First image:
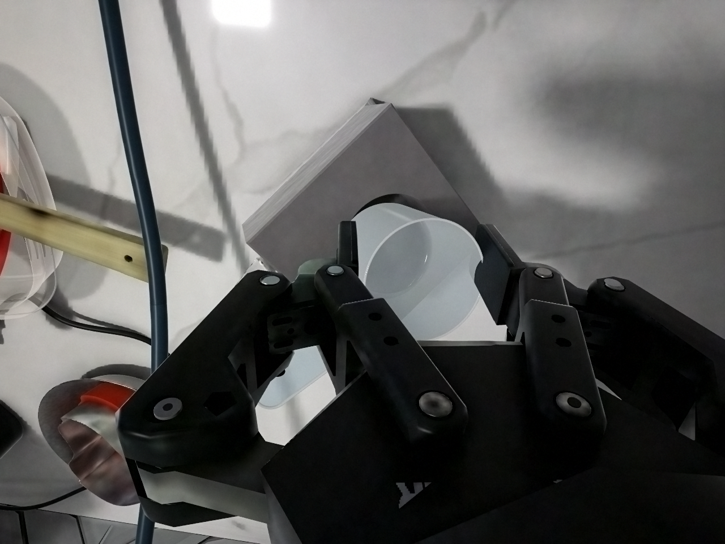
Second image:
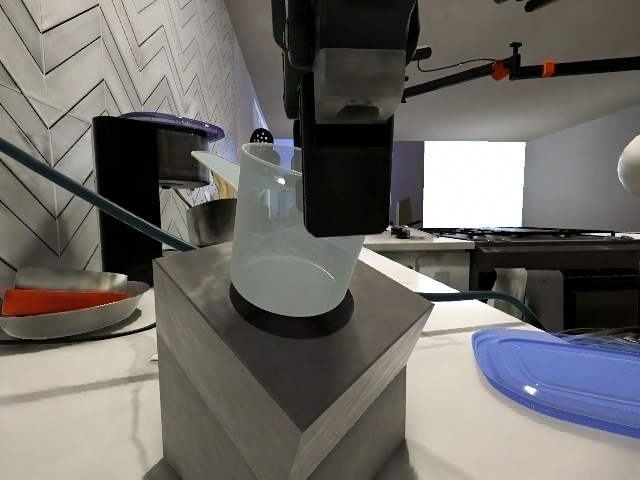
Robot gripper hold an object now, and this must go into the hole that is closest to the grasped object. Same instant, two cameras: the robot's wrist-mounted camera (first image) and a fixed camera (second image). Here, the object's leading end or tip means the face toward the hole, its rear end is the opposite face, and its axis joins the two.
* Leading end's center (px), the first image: [384, 251]
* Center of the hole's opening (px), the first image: [392, 245]
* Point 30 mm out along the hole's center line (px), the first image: [419, 264]
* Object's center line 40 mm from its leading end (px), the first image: [418, 277]
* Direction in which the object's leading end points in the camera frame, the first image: [-0.27, -0.29, 0.92]
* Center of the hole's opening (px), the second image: [294, 291]
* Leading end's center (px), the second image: [289, 281]
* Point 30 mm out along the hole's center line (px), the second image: [308, 220]
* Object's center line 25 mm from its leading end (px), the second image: [301, 223]
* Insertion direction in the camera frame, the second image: [-0.20, 0.88, 0.43]
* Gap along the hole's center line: 1.4 mm
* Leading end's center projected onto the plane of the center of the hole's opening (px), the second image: [288, 283]
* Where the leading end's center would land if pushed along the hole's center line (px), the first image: [383, 250]
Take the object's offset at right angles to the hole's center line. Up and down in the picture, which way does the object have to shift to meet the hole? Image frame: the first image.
Up
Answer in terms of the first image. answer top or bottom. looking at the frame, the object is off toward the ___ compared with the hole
bottom
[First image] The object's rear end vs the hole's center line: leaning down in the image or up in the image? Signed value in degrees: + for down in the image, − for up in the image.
-1
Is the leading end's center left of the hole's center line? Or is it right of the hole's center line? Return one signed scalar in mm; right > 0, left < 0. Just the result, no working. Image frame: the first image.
-4.7
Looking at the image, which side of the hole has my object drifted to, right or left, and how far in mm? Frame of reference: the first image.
Left, 4.7 mm
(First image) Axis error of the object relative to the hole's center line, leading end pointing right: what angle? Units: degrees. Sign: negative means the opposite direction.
1
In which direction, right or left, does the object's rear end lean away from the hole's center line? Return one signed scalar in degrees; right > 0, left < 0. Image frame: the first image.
-1
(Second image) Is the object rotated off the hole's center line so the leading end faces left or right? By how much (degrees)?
Left, 1°
